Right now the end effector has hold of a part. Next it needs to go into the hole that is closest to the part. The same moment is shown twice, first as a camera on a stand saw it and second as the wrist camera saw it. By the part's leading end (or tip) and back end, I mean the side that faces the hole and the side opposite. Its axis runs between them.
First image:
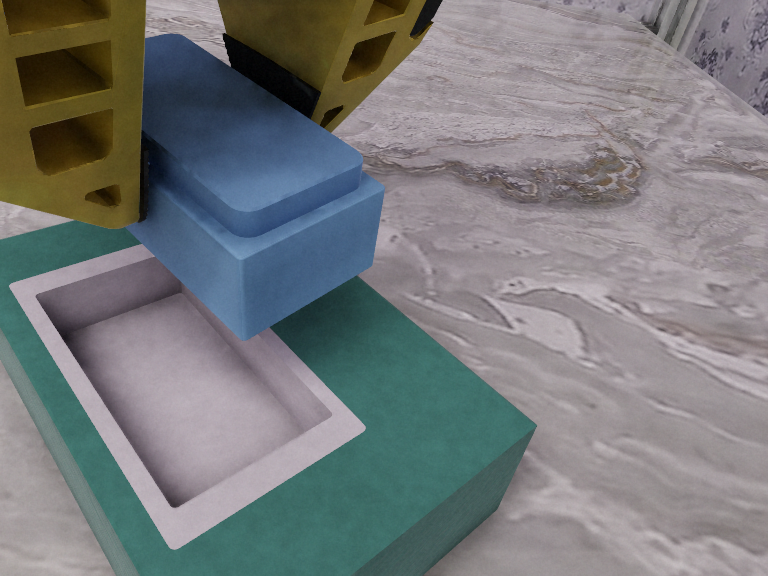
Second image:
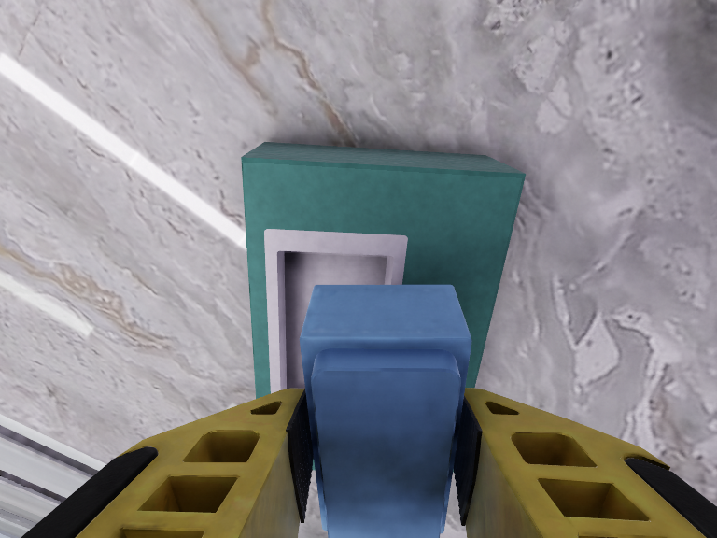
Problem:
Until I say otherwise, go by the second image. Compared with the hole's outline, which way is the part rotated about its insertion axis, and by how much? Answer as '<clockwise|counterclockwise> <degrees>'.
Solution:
counterclockwise 5

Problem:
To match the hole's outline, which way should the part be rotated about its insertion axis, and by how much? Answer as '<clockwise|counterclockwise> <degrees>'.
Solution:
clockwise 5

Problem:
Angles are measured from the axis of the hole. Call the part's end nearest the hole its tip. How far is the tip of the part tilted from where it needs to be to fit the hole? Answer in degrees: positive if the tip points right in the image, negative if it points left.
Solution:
+4°

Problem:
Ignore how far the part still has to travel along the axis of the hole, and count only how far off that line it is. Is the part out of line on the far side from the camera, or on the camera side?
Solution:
On the camera side, 5 mm.

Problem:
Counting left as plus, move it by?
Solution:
14 mm

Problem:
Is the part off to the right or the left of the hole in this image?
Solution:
The right

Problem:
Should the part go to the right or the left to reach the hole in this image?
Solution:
The left

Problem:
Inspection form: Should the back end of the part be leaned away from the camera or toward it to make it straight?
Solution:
The back end should be leaned 4° toward the camera.
